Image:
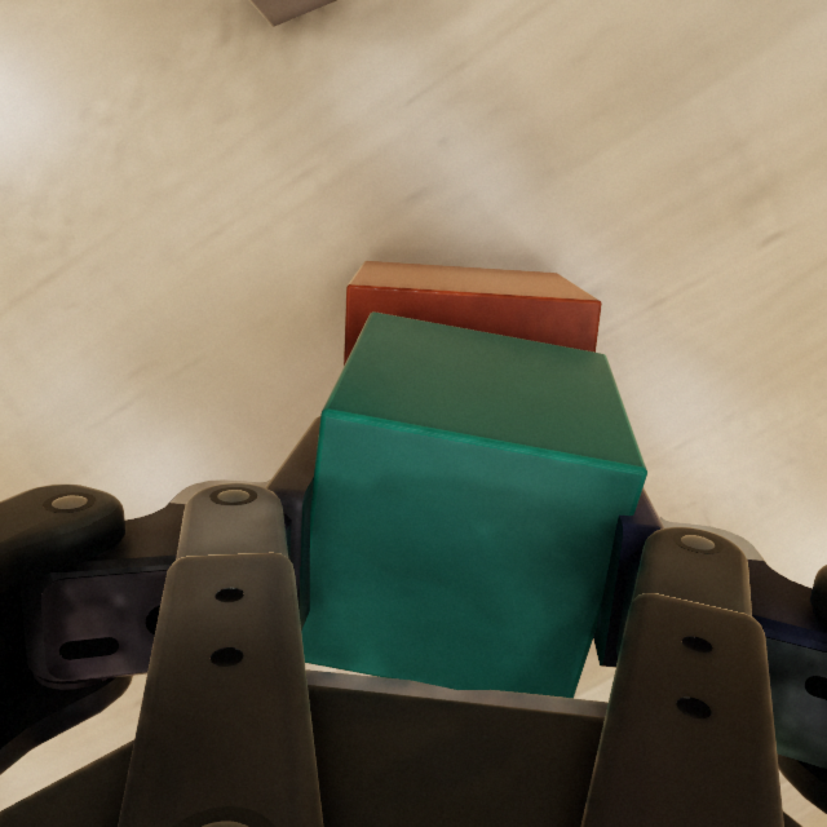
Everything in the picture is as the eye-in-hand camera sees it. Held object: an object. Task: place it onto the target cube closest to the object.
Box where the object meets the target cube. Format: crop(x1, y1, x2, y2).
crop(320, 190, 770, 640)
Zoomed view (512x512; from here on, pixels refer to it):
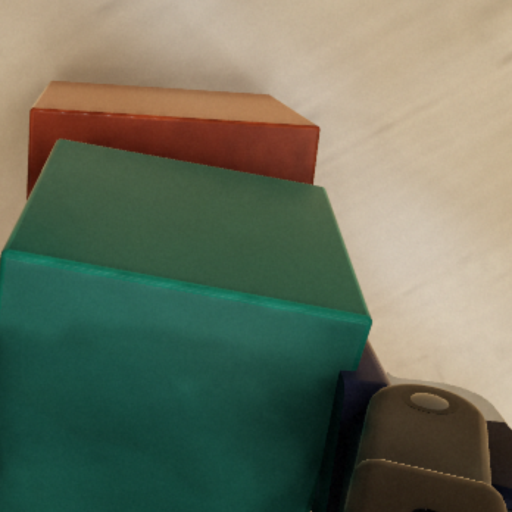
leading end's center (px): [166, 281]
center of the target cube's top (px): [164, 258]
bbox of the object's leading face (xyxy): [25, 136, 327, 410]
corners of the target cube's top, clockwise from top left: [28, 106], [323, 125], [288, 396], [18, 380]
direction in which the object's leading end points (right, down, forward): [0.09, -0.42, 0.90]
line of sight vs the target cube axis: 16.9°
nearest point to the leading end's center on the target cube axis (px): [166, 266]
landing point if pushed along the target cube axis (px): [164, 272]

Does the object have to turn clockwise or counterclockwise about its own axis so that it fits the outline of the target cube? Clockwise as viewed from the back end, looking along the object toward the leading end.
counterclockwise

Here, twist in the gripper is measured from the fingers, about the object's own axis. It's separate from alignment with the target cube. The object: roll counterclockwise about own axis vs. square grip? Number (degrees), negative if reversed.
-5.7

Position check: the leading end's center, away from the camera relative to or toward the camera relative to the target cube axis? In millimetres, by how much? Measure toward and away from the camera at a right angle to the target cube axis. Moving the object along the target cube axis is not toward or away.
away, 3 mm

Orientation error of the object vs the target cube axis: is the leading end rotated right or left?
right

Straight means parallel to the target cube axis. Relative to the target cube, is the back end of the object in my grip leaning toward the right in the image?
No

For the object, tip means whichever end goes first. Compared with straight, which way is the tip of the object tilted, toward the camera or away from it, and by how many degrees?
Toward the camera, 7.5°

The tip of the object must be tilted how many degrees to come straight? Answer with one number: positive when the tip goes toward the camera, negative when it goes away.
-7.5°

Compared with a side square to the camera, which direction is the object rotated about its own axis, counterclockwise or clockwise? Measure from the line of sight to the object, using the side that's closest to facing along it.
clockwise
